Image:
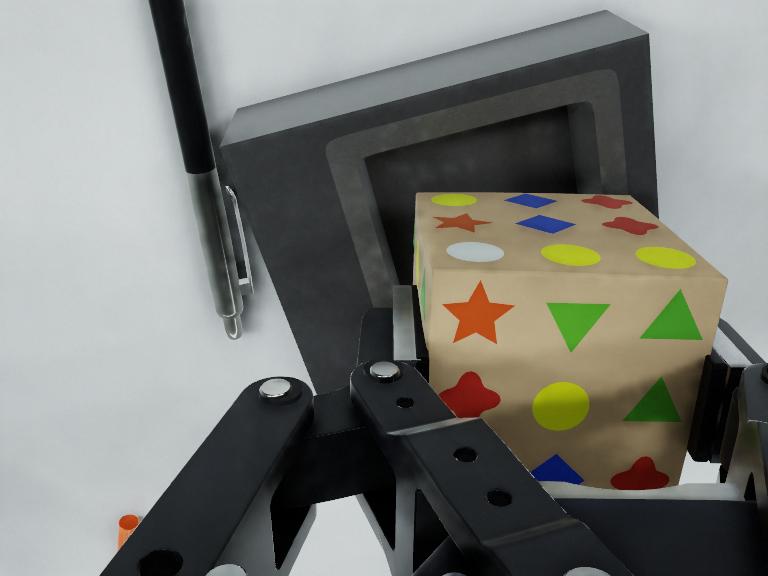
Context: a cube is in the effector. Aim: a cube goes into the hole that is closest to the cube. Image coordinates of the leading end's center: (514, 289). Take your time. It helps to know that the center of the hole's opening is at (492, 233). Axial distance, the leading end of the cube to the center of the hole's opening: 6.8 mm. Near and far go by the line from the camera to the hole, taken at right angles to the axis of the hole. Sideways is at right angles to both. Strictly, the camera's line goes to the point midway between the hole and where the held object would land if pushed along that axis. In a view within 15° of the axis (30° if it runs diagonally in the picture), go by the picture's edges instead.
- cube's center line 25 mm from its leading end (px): (531, 333)
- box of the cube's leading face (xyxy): [409, 189, 631, 379]
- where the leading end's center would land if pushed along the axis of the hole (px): (509, 277)
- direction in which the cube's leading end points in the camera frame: [0.01, -0.40, 0.92]

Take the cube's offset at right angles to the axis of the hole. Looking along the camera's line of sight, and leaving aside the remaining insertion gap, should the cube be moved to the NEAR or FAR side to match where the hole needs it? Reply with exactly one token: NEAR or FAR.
NEAR
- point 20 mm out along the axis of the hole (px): (506, 271)
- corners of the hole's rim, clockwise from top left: (354, 158), (593, 97), (613, 299), (408, 346)

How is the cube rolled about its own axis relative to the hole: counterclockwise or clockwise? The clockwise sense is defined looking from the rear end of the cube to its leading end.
clockwise

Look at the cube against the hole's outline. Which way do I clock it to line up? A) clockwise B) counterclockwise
B

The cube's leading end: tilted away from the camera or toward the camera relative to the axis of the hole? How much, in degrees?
away, 8°

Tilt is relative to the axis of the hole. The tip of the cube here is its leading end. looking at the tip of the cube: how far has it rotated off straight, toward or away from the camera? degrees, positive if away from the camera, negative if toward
+8°
